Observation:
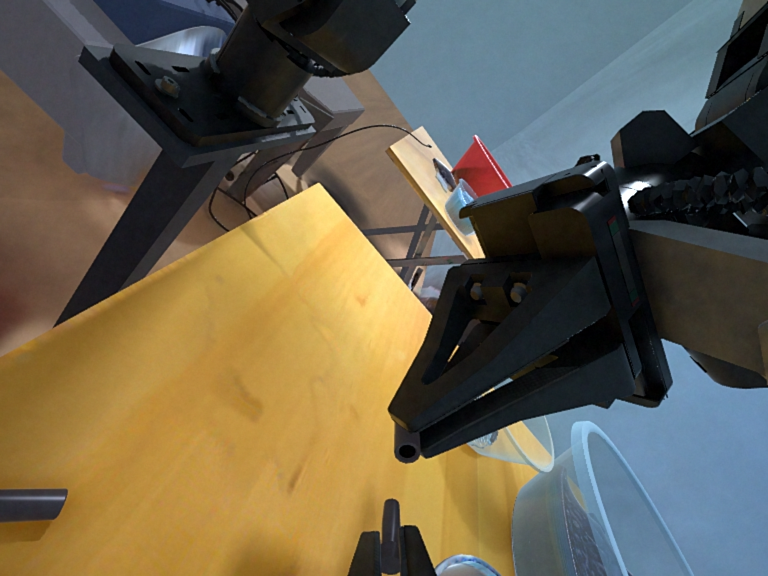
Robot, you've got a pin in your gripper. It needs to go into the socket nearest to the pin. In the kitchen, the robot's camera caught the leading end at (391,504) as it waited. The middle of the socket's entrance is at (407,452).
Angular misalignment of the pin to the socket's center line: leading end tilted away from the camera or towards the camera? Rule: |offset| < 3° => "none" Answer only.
none
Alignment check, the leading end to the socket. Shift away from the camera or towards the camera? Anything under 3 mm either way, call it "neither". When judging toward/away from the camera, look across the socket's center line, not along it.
Towards
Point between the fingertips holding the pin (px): (389,544)
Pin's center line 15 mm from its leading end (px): (390,561)
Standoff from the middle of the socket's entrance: 12 mm
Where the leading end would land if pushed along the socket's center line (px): (392,469)
